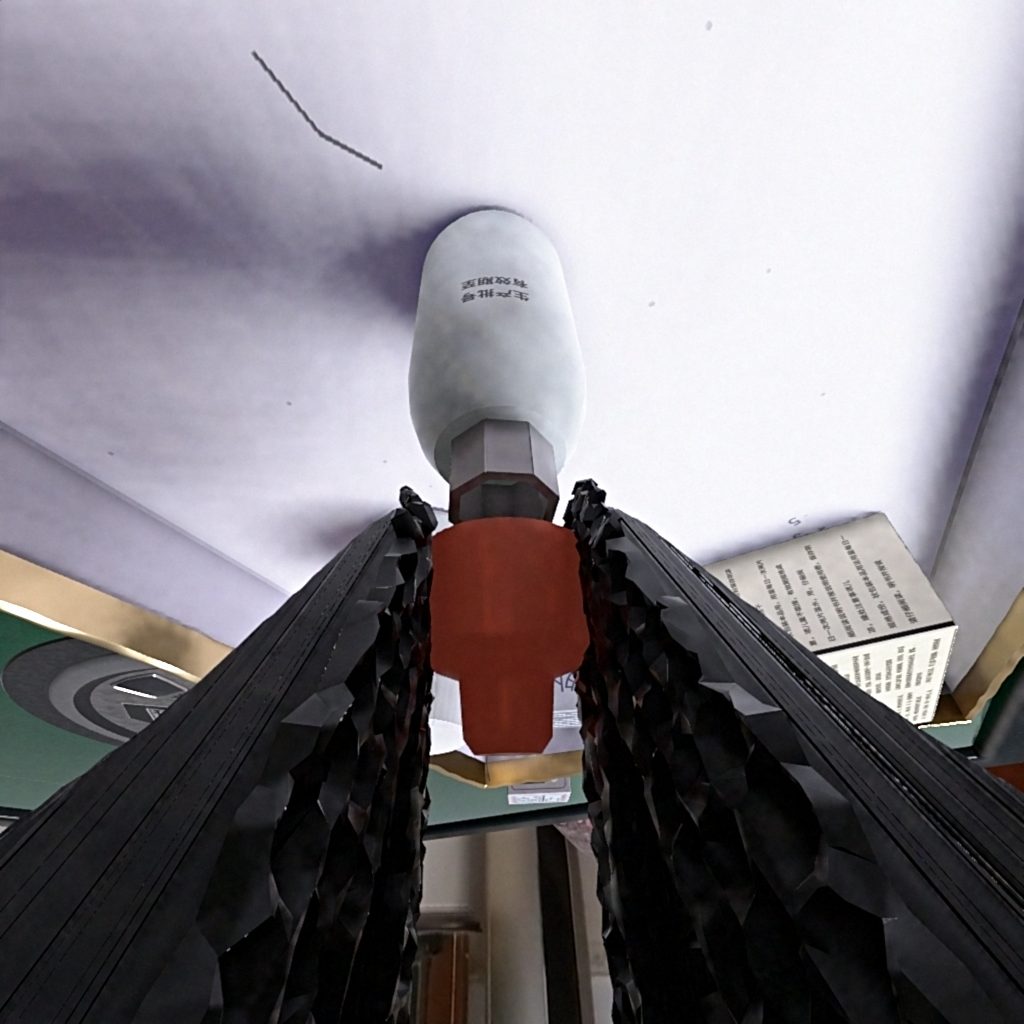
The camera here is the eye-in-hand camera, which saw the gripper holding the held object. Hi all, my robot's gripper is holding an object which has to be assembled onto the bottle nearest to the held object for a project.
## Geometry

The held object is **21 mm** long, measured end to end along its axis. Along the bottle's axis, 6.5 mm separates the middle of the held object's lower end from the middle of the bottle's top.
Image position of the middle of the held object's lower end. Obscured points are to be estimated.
[504, 553]

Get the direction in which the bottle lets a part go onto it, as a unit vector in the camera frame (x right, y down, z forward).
[-0.03, -0.77, 0.63]

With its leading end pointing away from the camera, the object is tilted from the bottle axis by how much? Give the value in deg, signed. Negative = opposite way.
-11

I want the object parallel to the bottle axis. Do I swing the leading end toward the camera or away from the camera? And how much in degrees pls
Away, 11°

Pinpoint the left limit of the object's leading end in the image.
[422, 555]

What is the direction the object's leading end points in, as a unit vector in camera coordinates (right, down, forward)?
[-0.03, -0.88, 0.47]

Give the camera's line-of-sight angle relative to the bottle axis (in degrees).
50°

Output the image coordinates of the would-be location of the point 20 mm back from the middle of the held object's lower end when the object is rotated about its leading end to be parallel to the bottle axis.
[509, 734]

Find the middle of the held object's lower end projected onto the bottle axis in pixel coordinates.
[503, 552]

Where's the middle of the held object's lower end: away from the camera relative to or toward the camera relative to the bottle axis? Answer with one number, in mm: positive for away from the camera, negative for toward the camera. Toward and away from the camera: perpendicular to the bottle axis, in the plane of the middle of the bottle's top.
0.2

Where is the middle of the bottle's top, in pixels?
[502, 509]

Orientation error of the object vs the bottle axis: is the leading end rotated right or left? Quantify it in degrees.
Right, 1°

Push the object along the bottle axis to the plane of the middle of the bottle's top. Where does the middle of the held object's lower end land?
[502, 511]
